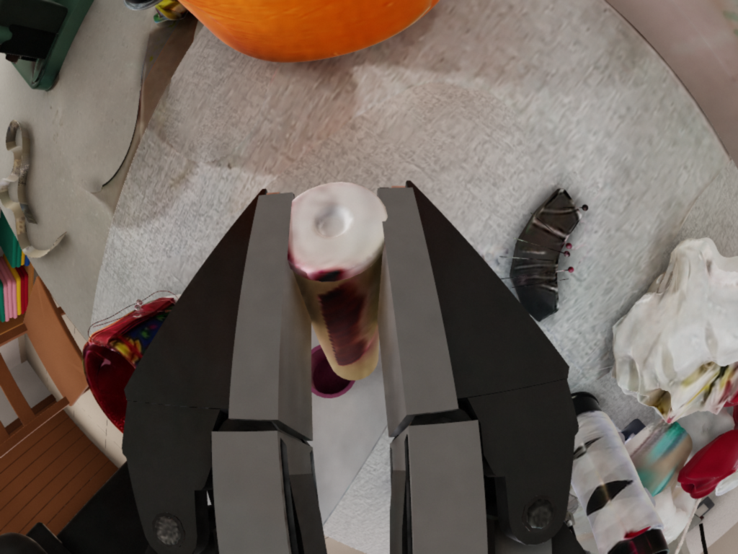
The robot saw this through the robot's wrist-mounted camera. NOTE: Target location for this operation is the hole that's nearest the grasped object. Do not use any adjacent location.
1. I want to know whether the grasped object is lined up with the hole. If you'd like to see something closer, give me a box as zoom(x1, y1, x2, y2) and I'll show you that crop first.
zoom(260, 240, 440, 420)
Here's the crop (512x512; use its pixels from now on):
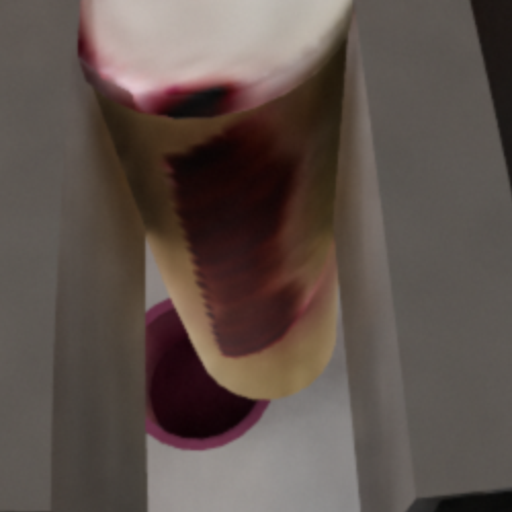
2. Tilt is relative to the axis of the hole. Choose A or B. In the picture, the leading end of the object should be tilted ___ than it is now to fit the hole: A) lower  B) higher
B
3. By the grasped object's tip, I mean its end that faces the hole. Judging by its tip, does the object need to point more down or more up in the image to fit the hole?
up
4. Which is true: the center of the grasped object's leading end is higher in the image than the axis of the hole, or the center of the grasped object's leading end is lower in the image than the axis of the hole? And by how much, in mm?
2 mm higher
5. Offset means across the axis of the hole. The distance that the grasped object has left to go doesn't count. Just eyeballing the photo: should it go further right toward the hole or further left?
It should go further left.
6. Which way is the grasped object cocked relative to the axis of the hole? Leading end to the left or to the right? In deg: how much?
0.6° right
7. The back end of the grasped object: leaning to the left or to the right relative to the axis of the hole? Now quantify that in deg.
0.6° left
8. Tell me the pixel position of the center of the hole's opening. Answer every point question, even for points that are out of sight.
[197, 370]
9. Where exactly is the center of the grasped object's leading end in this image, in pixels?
[265, 332]
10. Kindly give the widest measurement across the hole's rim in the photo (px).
138
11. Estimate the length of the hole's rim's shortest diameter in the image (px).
134
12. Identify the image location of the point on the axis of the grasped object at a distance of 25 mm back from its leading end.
[252, 258]
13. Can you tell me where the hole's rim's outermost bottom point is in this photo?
[194, 439]
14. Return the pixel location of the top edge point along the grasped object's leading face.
[266, 265]
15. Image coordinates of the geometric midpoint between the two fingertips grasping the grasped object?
[224, 14]
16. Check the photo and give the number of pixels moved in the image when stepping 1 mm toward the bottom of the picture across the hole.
7.1
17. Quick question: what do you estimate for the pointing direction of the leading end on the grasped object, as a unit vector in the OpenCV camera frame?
[0.01, 0.51, 0.86]
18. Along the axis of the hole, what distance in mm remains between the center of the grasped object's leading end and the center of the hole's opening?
Unclear when looking along the axis: roughly 9 to 23 mm. A side view would help.
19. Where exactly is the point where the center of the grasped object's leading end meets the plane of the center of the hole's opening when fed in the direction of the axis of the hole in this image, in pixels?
[270, 357]
